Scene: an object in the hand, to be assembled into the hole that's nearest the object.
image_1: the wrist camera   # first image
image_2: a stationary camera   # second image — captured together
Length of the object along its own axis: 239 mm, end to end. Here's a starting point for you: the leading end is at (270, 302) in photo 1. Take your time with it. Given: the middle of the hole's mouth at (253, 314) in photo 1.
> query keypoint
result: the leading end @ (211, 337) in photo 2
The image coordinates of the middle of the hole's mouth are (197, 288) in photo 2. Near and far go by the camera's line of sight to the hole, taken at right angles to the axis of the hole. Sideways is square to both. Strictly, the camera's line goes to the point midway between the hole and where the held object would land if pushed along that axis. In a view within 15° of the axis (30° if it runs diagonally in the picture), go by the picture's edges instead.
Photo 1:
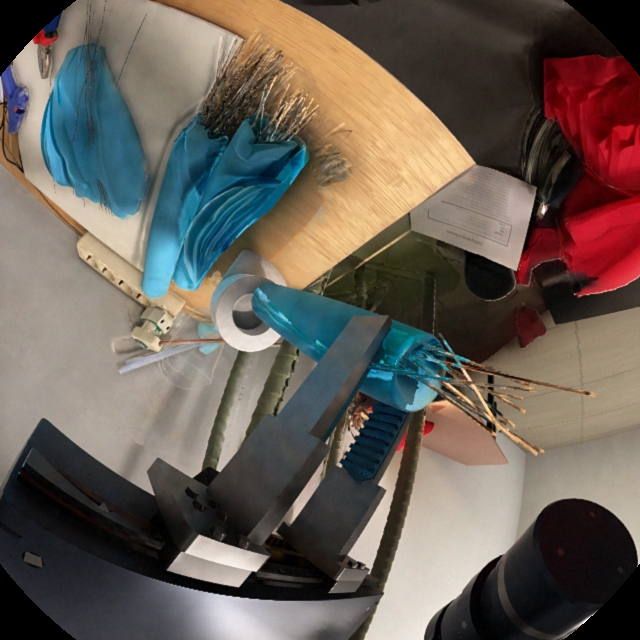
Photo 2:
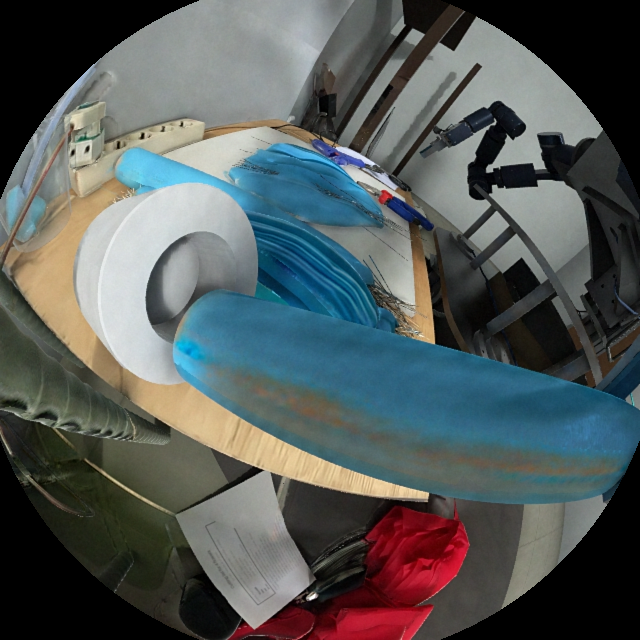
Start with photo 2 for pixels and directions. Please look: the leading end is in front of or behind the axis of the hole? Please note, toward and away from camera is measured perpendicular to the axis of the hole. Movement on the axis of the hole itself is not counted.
Behind
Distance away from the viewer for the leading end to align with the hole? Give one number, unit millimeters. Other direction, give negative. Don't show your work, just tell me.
-12.6
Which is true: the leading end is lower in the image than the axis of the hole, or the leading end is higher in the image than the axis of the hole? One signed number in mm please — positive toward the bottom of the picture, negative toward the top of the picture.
14.0
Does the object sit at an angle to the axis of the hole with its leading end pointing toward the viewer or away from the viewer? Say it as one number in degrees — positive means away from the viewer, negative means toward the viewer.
1
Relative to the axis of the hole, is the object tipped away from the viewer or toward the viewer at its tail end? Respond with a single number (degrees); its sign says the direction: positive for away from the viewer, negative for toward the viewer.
-1
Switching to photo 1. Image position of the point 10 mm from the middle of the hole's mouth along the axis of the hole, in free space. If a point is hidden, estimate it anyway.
(256, 316)
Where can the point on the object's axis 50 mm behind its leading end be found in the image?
(290, 312)
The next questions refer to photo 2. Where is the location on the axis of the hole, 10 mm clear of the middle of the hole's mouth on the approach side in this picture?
(216, 294)
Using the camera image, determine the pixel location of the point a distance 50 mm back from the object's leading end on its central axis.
(339, 386)
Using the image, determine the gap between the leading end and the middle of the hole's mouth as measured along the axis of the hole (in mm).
3.0 mm
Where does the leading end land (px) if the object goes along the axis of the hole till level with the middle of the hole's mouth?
(206, 334)
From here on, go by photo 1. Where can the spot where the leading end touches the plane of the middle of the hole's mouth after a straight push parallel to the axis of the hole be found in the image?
(269, 302)
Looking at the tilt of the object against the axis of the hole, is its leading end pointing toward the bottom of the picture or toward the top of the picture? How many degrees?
Up, 1°
